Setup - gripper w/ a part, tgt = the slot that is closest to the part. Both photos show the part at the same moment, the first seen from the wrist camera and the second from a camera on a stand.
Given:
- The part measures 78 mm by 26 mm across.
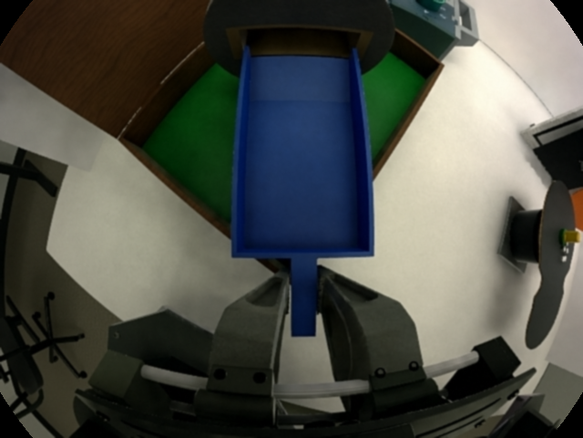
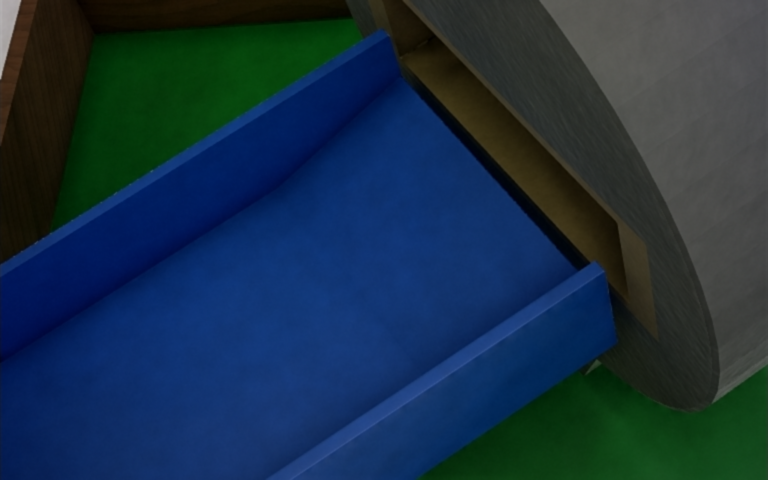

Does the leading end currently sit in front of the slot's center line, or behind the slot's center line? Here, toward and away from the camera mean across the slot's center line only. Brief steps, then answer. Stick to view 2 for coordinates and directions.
View 2: leading end at (496, 179), slot at (497, 131)
View 1: leading end at (300, 55), slot at (299, 41)
Let g be the gap along the axis, d the offset away from view 2's camera, and s the offset downward in view 2
s ≈ 7.7 mm
In view 2 it looks 5.5 mm out along the axis: 0.97 g + 0.25 d = 5.5
In view 1 it looks -0.1 mm across the axis (right is positive): -0.63 d + 0.77 s = -0.1
Solving: g = 3.2 mm, d = 9.6 mm
Final answer: behind

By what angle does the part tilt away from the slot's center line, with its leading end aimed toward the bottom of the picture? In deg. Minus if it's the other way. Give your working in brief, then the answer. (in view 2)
Leading end at (496, 179)
50 mm back along its center line: (286, 314)
If it were straight, that would be at (289, 318)
The difference has a component of 4.1 px toward the top of the picture
At about 5.11 px/mm, that's 4.1 / 5.11 = 0.8 mm
Its back end leans asin(0.8 / 50) = 1° that way, so its leading end points toward the bottom of the picture
Final answer: +1

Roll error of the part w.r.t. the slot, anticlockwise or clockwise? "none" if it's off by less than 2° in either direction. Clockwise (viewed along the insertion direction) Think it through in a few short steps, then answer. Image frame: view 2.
Across its leading end, its midline runs from (394, 66) to (612, 308)
Matched to the slot, that would run from (393, 65) to (612, 309)
So it's rolled about 1° anticlockwise
Final answer: none
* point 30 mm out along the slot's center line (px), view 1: (301, 73)
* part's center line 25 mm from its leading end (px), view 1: (300, 81)
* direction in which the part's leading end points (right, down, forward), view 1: [0.00, -1.00, 0.05]
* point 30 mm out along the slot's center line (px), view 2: (370, 215)
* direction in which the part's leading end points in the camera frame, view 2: [0.83, -0.54, 0.16]
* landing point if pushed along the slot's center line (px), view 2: (508, 170)
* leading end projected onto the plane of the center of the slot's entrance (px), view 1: (300, 52)
